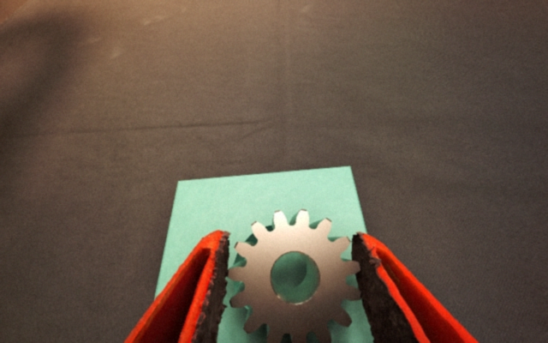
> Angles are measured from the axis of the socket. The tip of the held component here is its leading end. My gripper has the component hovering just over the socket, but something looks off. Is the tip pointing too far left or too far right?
Too far left.
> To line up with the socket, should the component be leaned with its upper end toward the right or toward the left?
Its upper end should be leaned toward the left.
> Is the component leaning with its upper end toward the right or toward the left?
Its upper end is leaning toward the right.
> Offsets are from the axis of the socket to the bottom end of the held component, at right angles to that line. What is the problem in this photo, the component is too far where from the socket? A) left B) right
B
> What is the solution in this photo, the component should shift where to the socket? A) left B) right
A
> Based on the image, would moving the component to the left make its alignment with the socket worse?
No
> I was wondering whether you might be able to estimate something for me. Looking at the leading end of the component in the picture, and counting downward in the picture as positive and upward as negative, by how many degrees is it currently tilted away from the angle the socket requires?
-20°
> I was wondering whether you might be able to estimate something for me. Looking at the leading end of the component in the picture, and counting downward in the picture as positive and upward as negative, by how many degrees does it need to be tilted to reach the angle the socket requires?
+20°
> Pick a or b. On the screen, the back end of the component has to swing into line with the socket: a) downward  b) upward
b
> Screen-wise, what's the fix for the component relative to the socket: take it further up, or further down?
Take it further up on the screen.
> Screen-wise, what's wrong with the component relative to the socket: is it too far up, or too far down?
It's too far down on the screen.
